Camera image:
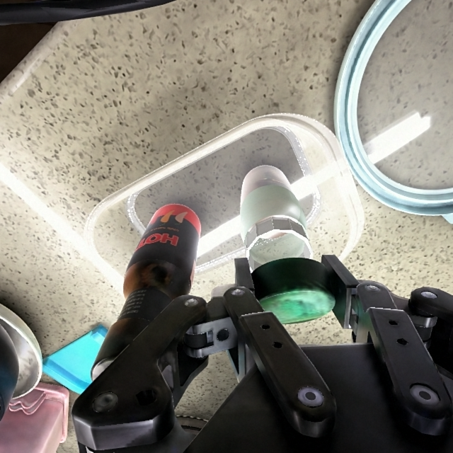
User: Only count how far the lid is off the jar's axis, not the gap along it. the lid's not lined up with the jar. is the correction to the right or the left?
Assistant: to the left
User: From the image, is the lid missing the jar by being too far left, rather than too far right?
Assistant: No
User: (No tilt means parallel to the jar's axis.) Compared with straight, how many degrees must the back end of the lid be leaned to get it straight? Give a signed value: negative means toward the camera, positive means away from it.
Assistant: -23°
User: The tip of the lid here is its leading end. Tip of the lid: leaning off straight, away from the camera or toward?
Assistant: Toward
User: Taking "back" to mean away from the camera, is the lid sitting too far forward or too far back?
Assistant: too far back
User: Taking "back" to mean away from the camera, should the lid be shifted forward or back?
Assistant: forward
